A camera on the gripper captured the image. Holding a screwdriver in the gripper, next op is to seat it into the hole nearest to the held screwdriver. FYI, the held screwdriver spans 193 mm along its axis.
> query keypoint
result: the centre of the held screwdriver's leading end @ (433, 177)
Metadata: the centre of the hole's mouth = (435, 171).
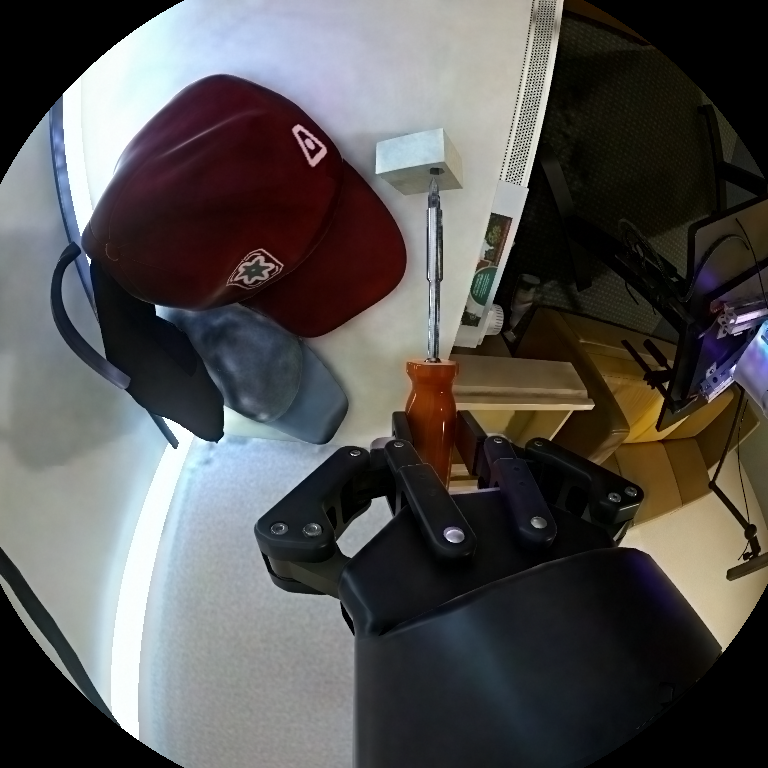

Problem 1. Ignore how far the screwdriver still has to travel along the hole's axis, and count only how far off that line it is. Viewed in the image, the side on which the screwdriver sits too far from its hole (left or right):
Left
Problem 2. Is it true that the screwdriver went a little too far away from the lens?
Yes
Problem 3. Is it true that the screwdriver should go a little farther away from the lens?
No
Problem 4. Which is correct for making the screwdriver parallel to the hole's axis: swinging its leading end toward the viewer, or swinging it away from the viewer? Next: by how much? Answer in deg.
0 degrees
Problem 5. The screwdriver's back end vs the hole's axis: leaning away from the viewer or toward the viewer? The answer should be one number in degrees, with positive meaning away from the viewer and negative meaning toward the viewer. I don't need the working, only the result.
0
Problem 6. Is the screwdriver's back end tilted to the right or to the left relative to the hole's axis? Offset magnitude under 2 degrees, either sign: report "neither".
neither
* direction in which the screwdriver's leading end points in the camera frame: [0.01, -0.98, -0.21]
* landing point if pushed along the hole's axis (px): (433, 172)
